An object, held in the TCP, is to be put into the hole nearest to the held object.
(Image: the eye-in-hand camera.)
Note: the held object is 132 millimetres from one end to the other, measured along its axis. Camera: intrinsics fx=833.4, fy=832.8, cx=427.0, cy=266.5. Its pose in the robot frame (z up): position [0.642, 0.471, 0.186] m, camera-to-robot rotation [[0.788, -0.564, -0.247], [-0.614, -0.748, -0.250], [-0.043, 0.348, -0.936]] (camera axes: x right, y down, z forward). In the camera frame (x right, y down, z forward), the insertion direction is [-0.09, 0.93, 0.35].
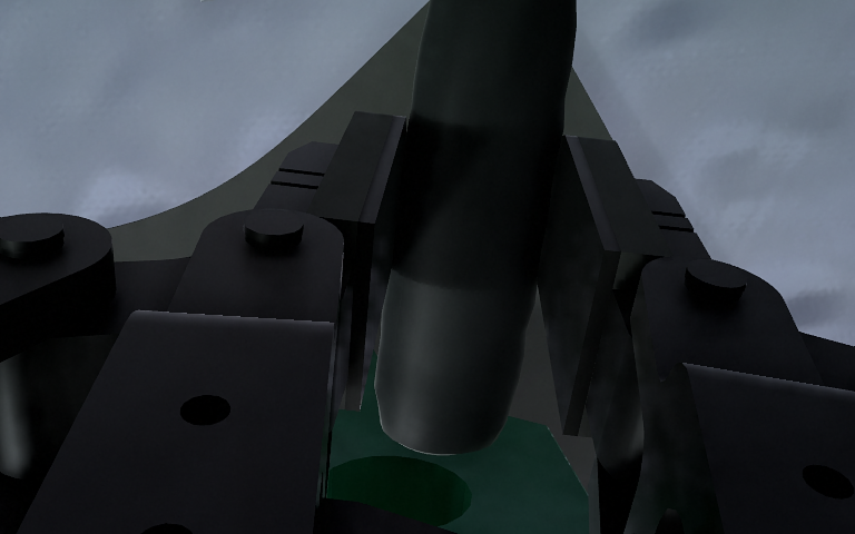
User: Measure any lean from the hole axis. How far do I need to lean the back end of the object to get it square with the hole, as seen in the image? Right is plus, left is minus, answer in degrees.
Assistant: -3°

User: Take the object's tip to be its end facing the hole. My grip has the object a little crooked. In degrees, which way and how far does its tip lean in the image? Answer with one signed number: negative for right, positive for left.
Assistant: 3°

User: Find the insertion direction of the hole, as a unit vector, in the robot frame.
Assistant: [-0.68, -0.73, 0.00]

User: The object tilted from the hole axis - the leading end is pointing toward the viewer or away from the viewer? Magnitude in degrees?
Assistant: away, 5 degrees

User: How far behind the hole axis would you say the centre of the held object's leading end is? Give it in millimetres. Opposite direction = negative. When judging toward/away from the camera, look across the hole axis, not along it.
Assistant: -0.8

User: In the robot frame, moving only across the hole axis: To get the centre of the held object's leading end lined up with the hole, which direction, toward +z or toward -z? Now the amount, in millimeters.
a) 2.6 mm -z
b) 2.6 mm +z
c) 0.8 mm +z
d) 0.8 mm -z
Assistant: d

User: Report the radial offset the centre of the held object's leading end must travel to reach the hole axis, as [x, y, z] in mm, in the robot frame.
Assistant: [-4.3, 4.0, -0.8]

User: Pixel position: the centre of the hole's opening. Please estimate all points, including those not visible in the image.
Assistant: (394, 490)

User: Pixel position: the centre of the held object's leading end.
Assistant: (435, 441)

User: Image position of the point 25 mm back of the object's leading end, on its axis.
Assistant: (459, 306)

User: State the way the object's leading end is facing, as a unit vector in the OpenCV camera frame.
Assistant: [-0.13, 0.89, 0.43]

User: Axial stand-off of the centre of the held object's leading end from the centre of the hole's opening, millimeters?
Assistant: 10.7 mm

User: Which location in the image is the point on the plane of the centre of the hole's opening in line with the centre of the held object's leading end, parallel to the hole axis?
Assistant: (429, 497)

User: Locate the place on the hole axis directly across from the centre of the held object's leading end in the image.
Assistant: (399, 435)
